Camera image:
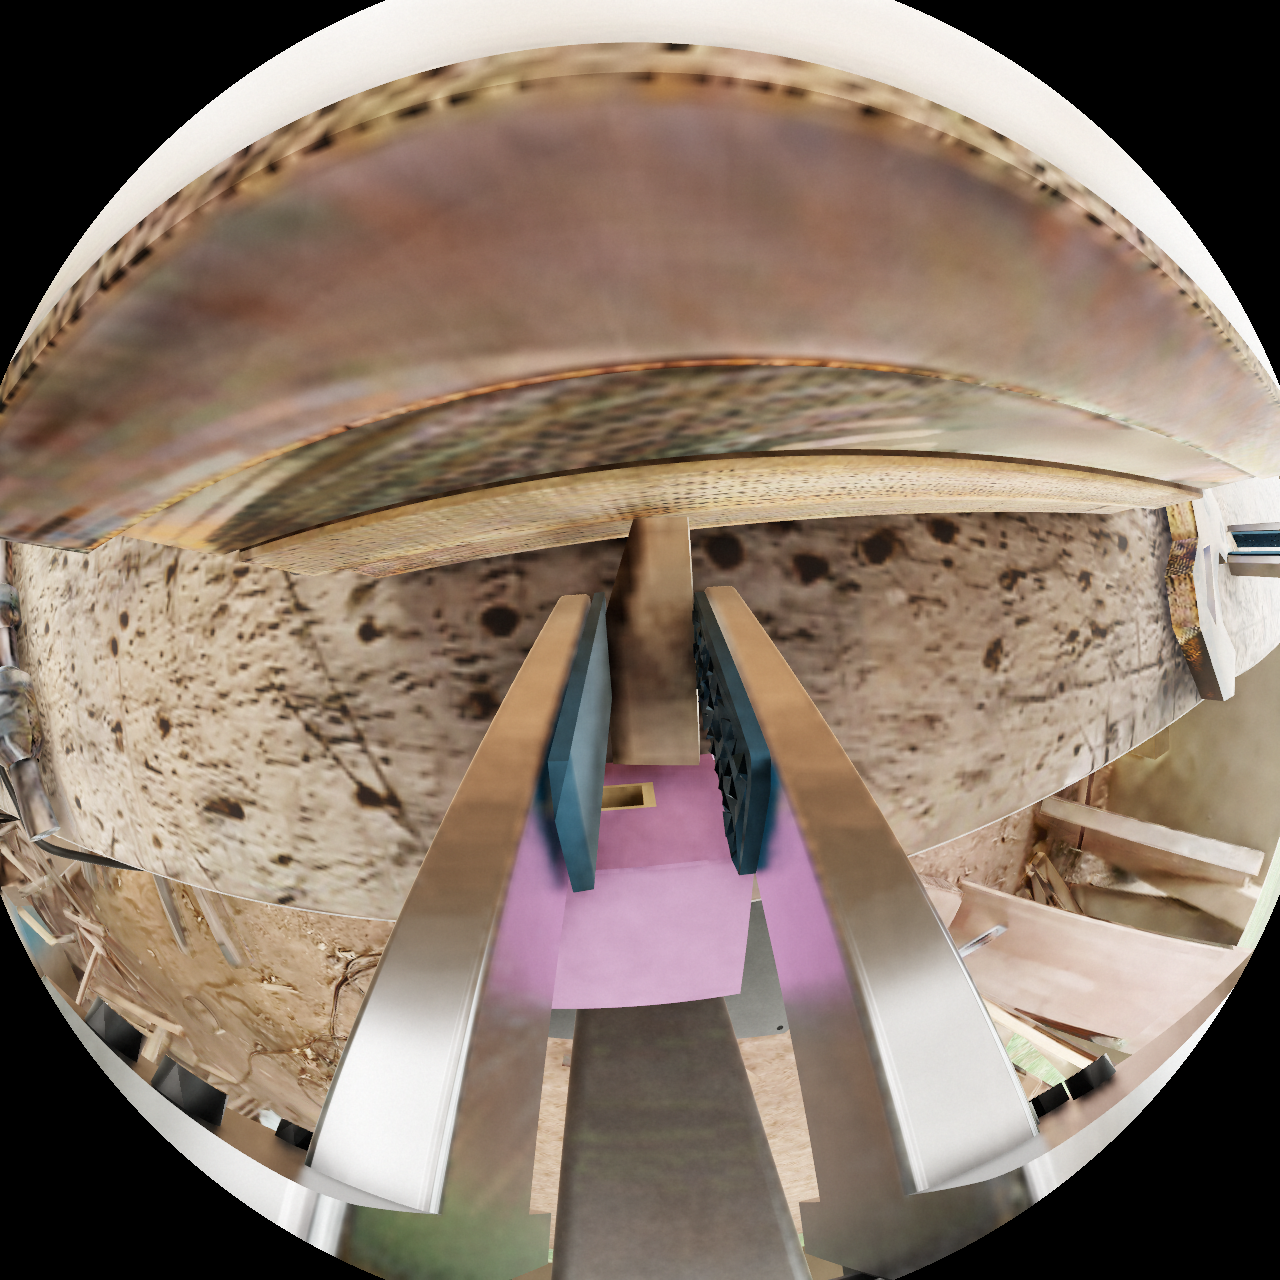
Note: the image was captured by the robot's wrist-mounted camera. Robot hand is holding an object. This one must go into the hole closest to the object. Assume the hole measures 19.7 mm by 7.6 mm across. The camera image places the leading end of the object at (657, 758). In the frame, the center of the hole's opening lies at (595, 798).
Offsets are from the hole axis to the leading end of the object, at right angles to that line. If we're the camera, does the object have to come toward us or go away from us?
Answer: toward us
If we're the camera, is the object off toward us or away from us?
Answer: away from us
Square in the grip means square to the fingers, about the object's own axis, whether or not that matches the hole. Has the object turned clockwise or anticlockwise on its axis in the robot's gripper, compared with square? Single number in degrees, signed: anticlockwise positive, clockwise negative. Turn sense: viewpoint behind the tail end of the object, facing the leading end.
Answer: -8
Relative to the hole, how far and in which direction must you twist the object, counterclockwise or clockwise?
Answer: Twist it 11° counterclockwise.
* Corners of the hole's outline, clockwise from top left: (550, 791), (641, 785), (644, 805), (546, 811)
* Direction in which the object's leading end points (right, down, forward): [0.06, 0.97, 0.24]
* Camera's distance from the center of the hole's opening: 10.0 cm
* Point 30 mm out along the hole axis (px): (578, 660)
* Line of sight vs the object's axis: 62°
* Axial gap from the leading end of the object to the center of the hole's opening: 5 mm
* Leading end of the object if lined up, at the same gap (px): (592, 777)
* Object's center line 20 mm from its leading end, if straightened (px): (651, 669)
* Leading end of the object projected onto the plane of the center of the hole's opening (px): (658, 779)
